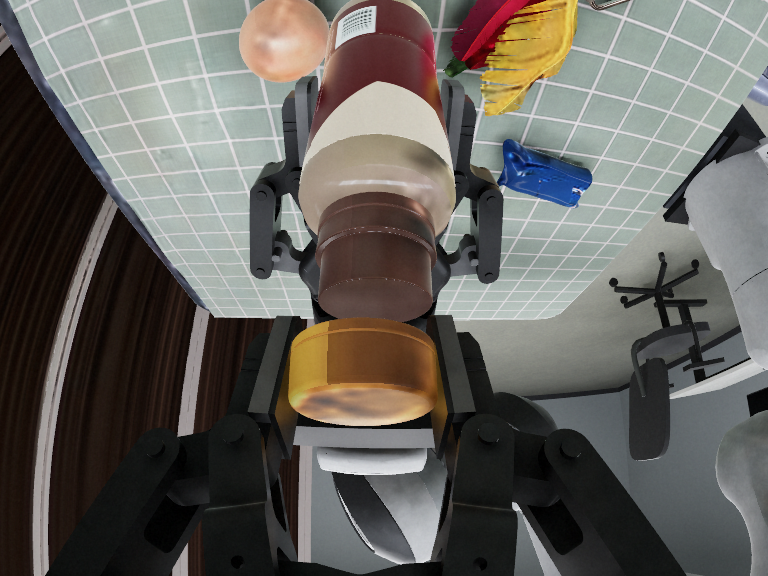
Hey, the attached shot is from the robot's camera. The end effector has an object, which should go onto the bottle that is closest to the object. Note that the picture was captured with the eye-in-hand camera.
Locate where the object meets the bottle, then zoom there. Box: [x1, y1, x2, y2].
[280, 210, 530, 460]
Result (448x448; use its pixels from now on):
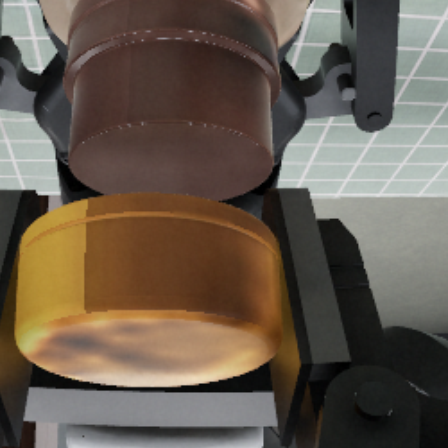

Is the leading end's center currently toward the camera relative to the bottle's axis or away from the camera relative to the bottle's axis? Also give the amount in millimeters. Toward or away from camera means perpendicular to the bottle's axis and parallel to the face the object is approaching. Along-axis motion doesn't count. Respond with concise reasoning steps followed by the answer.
Leading end at (148, 255), bottle at (170, 170)
Gap along the axis ≈ 15.7 mm
Pushed straight on, it lands at (150, 163)
Its miss has a component of 7.3 px toward the camera
Scale that way ≈ 2.49 px/mm
Offset = 7.3 / 2.49 = 2.9 mm
=> 2.9 mm toward

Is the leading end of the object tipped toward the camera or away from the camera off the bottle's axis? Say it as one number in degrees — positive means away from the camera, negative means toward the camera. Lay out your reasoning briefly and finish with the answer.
If it were straight, the object would be seen about 73° from end-on
It's seen about 65° from end-on
Its tail end leans 73 - 65 = 8° toward the camera, so its leading end points away from the camera
=> 8

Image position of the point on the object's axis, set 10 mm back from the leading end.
(148, 315)

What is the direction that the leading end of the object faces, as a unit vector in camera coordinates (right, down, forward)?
[-0.02, -0.83, 0.56]
